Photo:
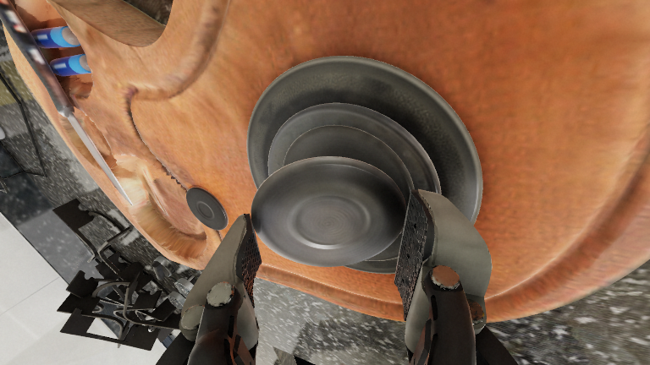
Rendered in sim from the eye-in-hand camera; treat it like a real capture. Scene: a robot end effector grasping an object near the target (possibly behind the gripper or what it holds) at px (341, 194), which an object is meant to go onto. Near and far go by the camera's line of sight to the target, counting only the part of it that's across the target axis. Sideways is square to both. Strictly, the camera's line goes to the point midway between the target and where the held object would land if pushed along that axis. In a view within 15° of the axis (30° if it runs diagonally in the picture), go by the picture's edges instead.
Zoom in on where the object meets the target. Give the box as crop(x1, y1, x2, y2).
crop(170, 90, 410, 330)
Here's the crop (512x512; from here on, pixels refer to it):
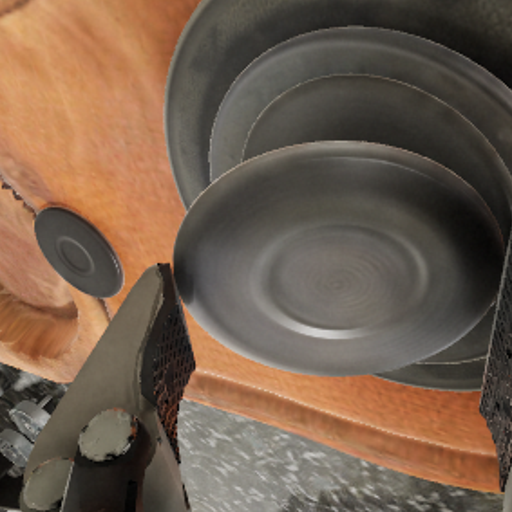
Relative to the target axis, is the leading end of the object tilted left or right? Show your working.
Leading end at (338, 274)
10 mm back along its center line: (339, 308)
If it were straight, that would be at (319, 302)
The difference has a component of 19.3 px right
At about 4.57 px/mm, that's 19.3 / 4.57 = 4.2 mm
Its tail end leans asin(4.2 / 10) = 25° that way, so its leading end points left
So: left
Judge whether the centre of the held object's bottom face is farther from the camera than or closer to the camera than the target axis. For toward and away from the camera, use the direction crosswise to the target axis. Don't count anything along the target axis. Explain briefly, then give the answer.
Leading end at (338, 274), target at (365, 222)
Gap along the axis ≈ 16.4 mm
Pushed straight on, it lands at (365, 235)
Its miss has a component of 11.3 px farther from the camera
Scale that way ≈ 2.95 px/mm
Offset = 11.3 / 2.95 = 3.8 mm
So: farther
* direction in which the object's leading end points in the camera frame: [0.00, -0.63, 0.78]
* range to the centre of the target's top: 14.3 cm
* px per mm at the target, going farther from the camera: 3.0
